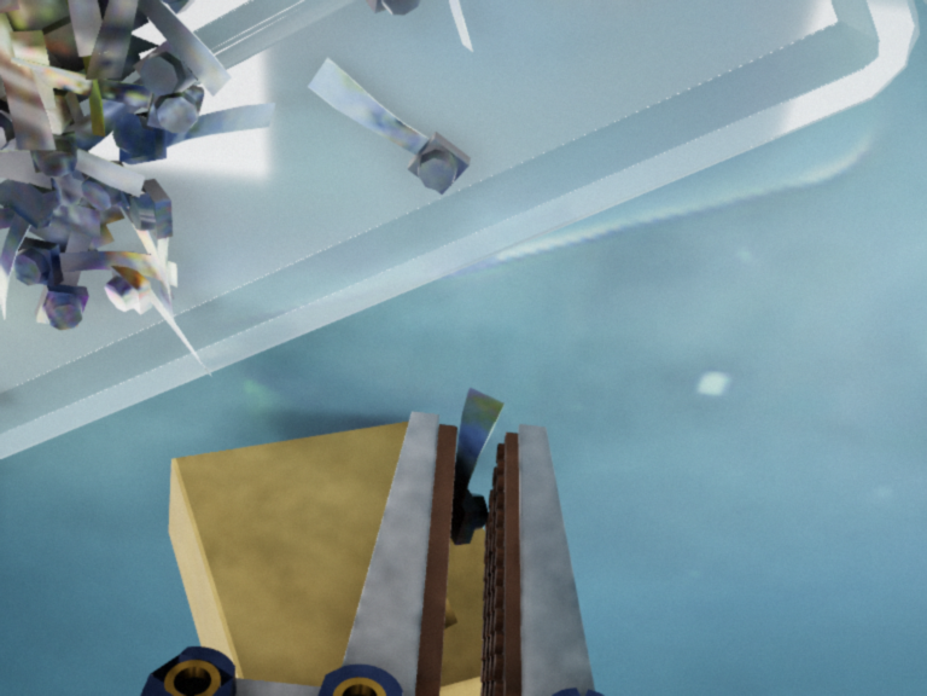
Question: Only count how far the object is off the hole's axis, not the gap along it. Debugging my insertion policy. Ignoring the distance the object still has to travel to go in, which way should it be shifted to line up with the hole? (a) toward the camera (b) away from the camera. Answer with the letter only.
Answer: a
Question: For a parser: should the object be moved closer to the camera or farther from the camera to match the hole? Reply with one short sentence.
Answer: It should be moved closer to the camera.
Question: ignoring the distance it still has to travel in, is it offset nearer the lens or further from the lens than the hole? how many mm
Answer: further from the lens, 4.8 mm
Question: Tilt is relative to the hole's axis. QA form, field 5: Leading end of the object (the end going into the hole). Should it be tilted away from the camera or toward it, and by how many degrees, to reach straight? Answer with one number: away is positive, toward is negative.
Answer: 5°
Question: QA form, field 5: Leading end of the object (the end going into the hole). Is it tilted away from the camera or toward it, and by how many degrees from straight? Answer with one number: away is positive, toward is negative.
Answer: -5°
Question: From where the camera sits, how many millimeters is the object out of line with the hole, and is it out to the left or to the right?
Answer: 3.7 mm, to the right
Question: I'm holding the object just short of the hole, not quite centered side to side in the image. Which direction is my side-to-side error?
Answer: Rightward.
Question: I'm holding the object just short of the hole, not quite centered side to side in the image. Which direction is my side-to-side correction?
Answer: Leftward.
